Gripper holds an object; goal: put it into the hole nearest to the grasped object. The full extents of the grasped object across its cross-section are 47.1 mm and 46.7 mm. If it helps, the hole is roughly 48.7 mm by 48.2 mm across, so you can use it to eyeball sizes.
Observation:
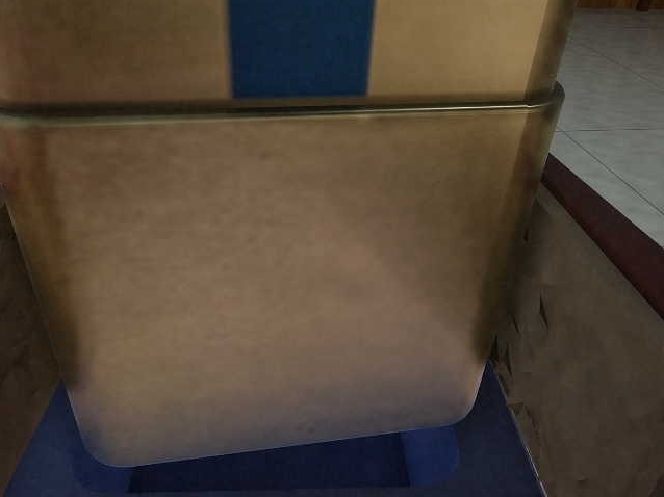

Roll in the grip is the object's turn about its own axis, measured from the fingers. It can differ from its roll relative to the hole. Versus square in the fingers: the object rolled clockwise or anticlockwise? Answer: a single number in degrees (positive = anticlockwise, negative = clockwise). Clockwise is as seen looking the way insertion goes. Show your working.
Across its leading end, its midline runs from (102, 325) to (427, 296)
Square in the fingers, that would run from (107, 309) to (433, 311)
So it's rolled about 8° anticlockwise
Final answer: 8

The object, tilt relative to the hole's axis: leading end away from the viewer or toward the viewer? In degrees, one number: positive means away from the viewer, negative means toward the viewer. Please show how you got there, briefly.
Leading end at (273, 310)
30 mm back along its center line: (271, 116)
If it were straight, that would be at (273, 114)
The difference has a component of 2.1 px toward the viewer
At about 3.36 px/mm, that's 2.1 / 3.36 = 0.6 mm
Its tail end leans asin(0.6 / 30) = 1° that way, so its leading end points away from the viewer
Final answer: 1

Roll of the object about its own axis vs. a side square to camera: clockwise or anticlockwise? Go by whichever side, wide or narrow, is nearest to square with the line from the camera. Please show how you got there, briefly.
Across its leading end, its midline runs from (102, 325) to (427, 296)
Square to the camera, that would run from (105, 313) to (431, 306)
So it's rolled about 6° anticlockwise
Final answer: Anticlockwise

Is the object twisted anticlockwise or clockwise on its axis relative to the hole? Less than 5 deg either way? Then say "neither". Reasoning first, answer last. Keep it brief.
Across its leading end, its midline runs from (102, 325) to (427, 296)
Matched to the hole, that would run from (106, 310) to (432, 309)
So it's rolled about 7° anticlockwise
Final answer: Anticlockwise

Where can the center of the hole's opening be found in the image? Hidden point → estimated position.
(272, 345)

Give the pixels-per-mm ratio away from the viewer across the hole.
4.7

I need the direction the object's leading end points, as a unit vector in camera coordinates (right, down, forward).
[-0.05, 0.81, 0.59]

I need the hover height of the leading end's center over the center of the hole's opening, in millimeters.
7.1 mm

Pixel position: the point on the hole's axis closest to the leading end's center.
(272, 310)

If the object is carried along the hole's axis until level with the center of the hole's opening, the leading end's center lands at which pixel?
(273, 345)
